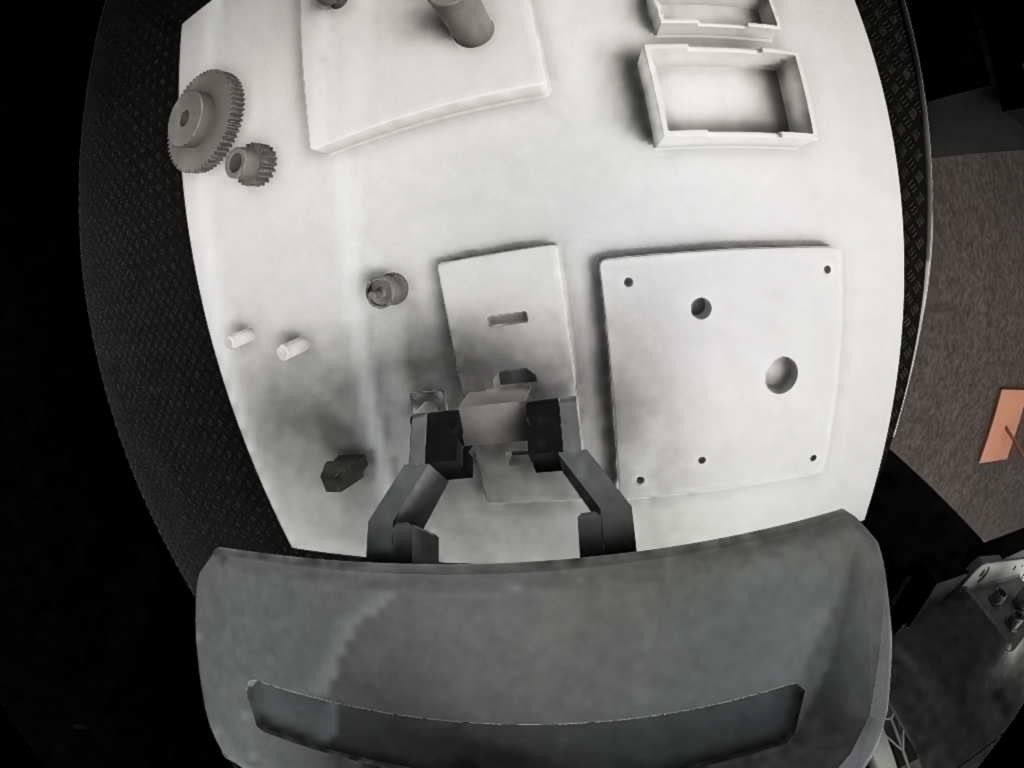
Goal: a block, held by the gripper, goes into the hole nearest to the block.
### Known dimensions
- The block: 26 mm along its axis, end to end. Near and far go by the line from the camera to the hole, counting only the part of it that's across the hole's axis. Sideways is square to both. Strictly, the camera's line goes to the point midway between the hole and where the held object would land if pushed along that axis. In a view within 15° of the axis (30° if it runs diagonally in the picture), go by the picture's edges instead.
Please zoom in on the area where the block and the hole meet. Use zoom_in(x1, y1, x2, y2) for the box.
zoom_in(460, 340, 590, 470)
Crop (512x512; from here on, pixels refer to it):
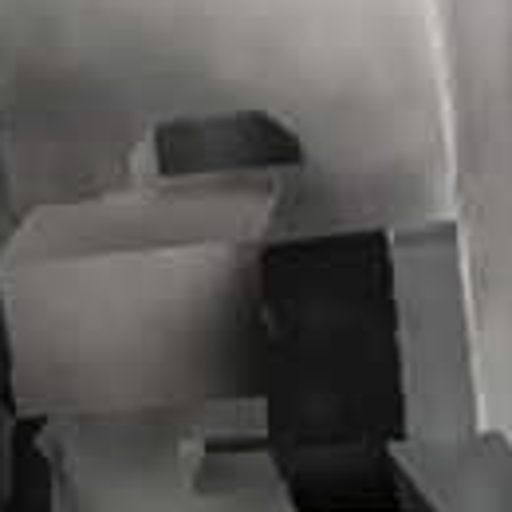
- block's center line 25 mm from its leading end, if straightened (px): (121, 352)
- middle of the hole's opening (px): (216, 161)
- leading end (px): (179, 230)
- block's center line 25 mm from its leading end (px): (139, 327)

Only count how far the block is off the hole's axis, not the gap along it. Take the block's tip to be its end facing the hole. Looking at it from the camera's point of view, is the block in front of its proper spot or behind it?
front

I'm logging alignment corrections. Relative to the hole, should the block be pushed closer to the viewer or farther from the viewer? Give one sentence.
It should be pushed farther from the viewer.
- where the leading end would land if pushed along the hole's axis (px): (230, 122)
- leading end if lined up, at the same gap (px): (163, 274)

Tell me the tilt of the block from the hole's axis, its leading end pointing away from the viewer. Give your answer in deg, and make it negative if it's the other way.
6

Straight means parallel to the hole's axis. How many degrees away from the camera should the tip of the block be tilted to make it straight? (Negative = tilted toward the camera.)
-6°
